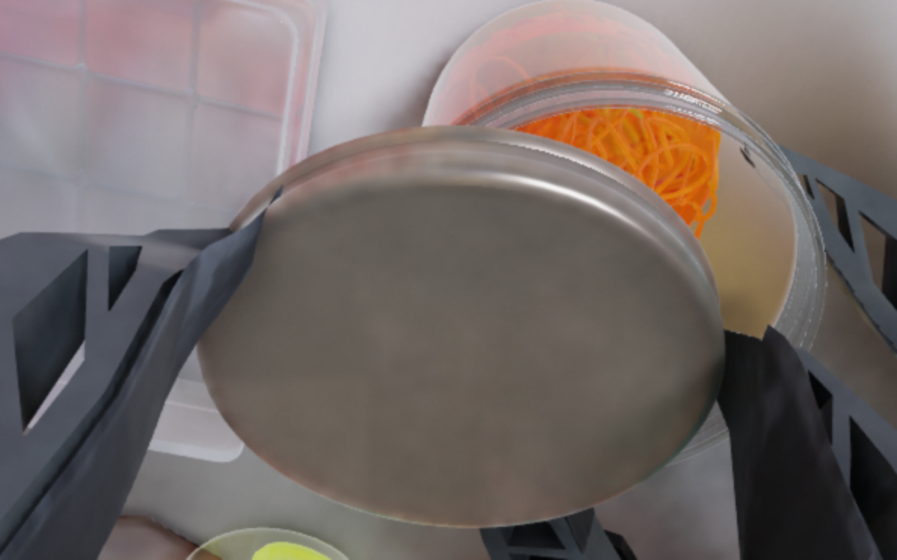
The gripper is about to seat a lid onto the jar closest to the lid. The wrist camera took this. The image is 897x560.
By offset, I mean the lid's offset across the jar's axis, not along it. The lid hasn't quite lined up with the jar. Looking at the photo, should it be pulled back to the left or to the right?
It should be pulled back to the right.

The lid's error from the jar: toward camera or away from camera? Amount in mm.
Toward camera, 4.2 mm.

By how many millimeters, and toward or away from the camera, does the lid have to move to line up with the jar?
4.2 mm away from the camera.

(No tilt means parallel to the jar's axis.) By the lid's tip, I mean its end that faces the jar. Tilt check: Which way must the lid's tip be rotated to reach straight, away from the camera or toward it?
The tip must be rotated 11° away from the camera.

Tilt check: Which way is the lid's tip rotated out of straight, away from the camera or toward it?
The tip is rotated 11° toward the camera.
